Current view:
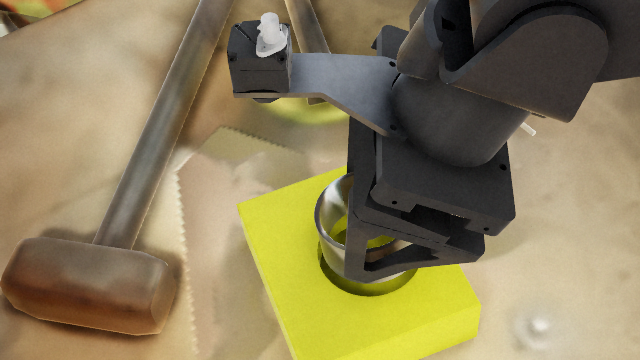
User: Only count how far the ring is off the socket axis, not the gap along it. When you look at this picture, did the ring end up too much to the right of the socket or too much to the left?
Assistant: right

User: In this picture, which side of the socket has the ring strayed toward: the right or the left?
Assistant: It has strayed toward the right.

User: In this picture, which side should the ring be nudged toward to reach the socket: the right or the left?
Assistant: It should be nudged toward the left.

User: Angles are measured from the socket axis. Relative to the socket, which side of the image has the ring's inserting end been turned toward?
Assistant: Right

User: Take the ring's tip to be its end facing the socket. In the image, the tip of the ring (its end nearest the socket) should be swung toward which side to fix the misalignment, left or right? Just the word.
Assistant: left

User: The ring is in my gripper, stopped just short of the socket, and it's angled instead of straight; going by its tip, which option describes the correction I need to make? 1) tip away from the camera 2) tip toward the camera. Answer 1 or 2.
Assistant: 1

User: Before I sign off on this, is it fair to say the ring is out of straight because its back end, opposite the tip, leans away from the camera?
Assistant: Yes

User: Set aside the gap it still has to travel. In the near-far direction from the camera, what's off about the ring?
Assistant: It's too far from the camera.
